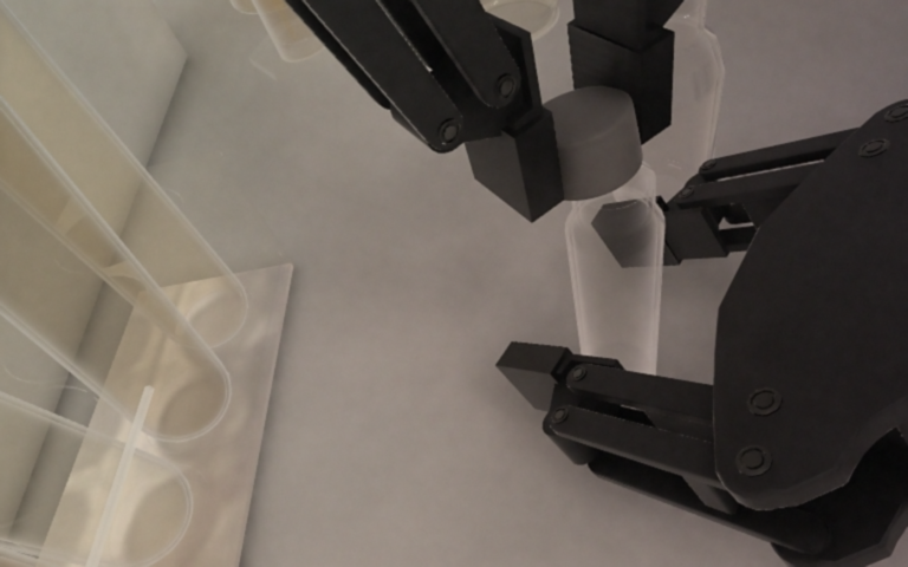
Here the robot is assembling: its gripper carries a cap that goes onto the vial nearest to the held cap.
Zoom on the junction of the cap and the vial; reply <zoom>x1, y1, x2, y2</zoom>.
<zoom>490, 20, 720, 250</zoom>
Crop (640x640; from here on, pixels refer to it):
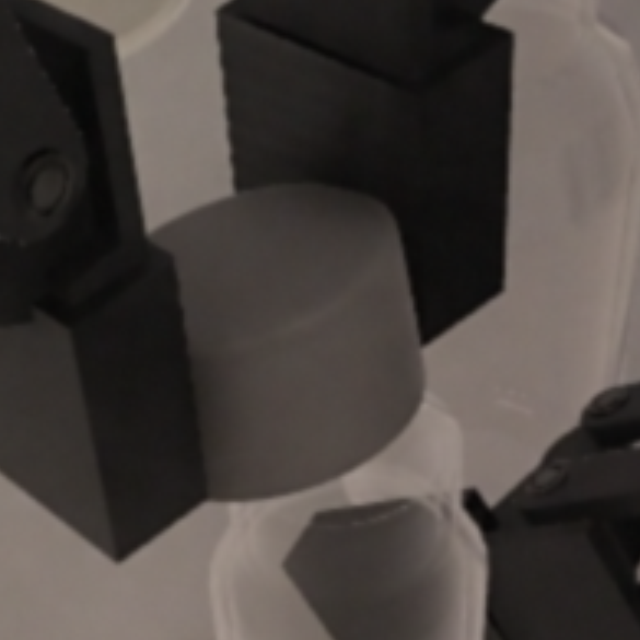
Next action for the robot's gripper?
Tilt the cap's rear end 8° to the right and 10° nearer to the camera, pivoting on its bottom. Move the cap 4 mm to the right. Then slide it straight on.
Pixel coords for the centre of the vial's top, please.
[340, 436]
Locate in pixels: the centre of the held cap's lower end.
[277, 415]
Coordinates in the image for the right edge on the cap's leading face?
[430, 380]
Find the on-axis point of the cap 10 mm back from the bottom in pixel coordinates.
[245, 289]
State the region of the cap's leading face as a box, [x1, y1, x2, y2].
[135, 331, 428, 507]
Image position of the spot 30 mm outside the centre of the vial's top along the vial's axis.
[321, 44]
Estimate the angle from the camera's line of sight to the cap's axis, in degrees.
58
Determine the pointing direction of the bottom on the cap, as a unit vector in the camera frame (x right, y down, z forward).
[0.35, 0.71, 0.61]
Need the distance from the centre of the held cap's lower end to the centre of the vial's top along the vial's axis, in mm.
3
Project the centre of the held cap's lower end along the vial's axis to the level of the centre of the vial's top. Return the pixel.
[280, 446]
